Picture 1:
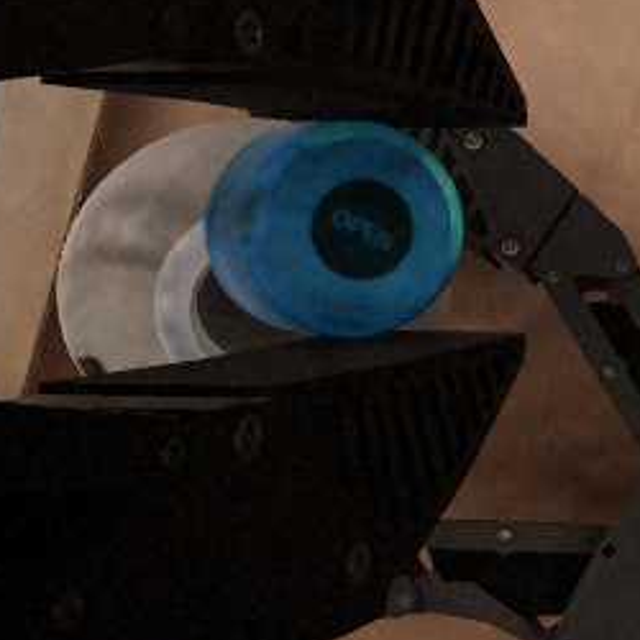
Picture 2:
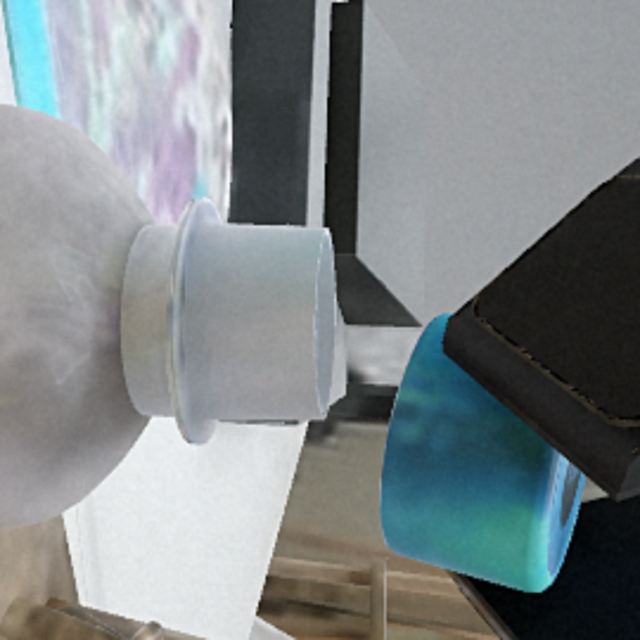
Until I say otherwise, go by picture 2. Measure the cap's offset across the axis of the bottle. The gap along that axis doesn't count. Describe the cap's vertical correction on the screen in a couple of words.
Move it up
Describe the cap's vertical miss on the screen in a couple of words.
Too far down
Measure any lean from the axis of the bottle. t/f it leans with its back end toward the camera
true
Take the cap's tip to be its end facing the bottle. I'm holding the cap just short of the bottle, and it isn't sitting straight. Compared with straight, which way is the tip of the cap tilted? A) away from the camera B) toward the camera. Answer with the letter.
A
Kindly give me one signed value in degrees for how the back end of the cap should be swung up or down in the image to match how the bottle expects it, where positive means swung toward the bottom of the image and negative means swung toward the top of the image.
-9.1°
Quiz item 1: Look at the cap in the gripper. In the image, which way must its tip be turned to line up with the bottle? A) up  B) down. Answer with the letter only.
B
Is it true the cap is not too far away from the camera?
No
